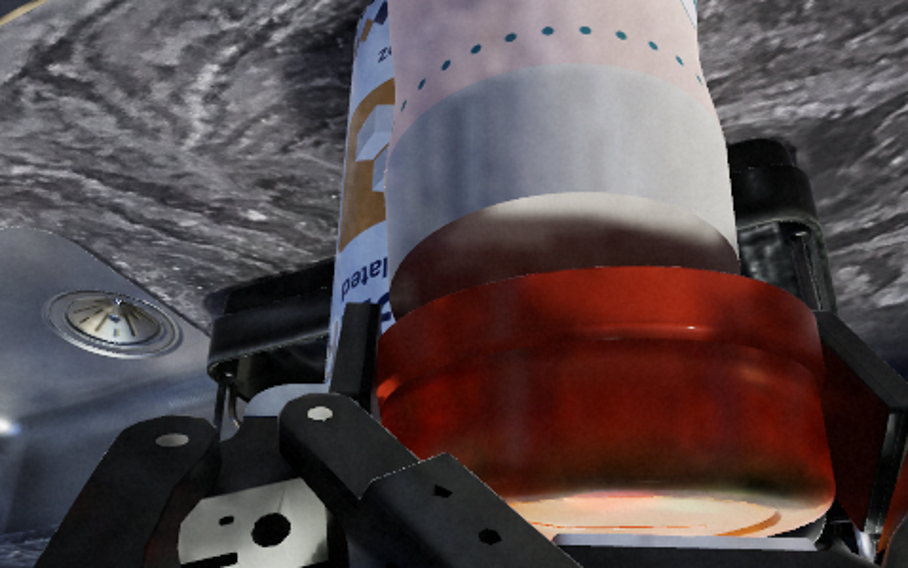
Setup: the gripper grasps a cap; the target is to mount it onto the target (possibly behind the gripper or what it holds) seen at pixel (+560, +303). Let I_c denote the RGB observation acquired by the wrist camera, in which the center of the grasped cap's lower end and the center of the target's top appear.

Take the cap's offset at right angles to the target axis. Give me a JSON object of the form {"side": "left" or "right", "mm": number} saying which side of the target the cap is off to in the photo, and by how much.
{"side": "right", "mm": 3.7}

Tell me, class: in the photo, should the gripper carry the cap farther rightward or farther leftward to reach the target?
It should carry it farther leftward.

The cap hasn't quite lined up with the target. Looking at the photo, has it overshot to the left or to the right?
It has overshot to the right.

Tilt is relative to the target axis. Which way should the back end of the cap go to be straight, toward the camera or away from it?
Toward the camera, by 9°.

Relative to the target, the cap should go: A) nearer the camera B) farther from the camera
A

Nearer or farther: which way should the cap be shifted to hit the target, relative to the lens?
Nearer
